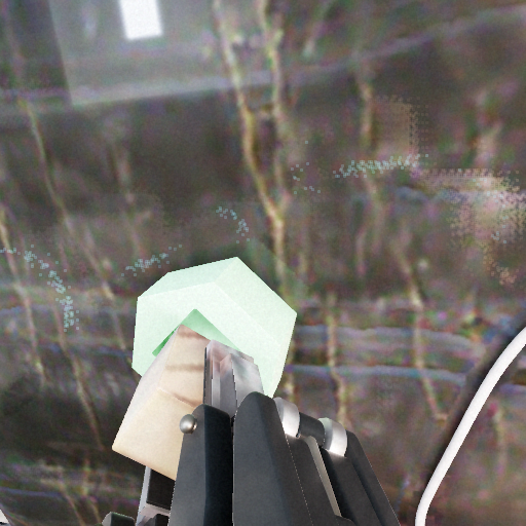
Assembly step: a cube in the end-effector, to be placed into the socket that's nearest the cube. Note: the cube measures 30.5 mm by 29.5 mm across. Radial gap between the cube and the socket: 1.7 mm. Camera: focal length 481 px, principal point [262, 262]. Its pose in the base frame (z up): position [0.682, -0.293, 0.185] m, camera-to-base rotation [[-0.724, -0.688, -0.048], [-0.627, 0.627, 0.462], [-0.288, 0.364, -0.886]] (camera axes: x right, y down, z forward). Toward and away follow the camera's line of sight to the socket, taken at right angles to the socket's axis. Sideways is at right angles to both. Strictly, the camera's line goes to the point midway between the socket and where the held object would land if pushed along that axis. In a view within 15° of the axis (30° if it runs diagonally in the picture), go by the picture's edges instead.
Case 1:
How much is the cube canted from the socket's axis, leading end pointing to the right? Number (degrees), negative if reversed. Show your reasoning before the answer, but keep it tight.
Leading end at [195, 370]
30 mm back along its center line: [178, 432]
If it were straight, that would be at [155, 424]
The difference has a component of 23.0 px to the right
At about 3.22 px/mm, that's 23.0 / 3.22 = 7.1 mm
Its back end leans asin(7.1 / 30) = 14° that way, so its leading end points to the left
Answer: -14
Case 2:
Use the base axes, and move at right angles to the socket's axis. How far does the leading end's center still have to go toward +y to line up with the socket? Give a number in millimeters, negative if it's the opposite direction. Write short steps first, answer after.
Move to the right ≈ -1.1 mm, along [-0.99, -0.14, 0.00]
Move away from the viewer ≈ 13.5 mm, along [-0.14, 0.99, 0.00]
y: -1.1 × -0.14 + 13.5 × 0.99 = 13.5 mm
Answer: 13.5
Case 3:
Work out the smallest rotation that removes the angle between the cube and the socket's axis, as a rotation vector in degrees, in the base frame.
[-6, 13, 0]
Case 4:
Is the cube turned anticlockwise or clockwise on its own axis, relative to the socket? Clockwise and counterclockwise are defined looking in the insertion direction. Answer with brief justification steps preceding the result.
Across its leading end, its midline runs from [160, 350] to [229, 389]
Matched to the socket, that would run from [162, 348] to [226, 391]
So it's rolled about 6° anticlockwise
Answer: Anticlockwise
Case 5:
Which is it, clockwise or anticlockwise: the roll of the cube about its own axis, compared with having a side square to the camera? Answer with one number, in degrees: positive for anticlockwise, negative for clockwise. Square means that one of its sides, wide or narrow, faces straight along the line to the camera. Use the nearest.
-19
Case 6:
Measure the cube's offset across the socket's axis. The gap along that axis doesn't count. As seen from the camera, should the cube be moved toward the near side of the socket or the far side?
far
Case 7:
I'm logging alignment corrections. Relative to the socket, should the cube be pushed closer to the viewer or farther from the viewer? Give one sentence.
It should be pushed farther from the viewer.
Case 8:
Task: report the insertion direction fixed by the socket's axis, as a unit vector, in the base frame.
[0.00, 0.00, -1.00]
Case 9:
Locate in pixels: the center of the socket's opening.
[200, 357]
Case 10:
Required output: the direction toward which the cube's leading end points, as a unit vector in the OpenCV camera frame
[0.05, -0.44, 0.90]
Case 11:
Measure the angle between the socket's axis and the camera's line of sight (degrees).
41°
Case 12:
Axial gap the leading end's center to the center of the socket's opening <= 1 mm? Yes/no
No
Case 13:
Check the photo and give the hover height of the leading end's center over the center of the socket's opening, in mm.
22.9 mm
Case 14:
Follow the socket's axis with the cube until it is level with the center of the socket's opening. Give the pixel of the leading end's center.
[218, 338]
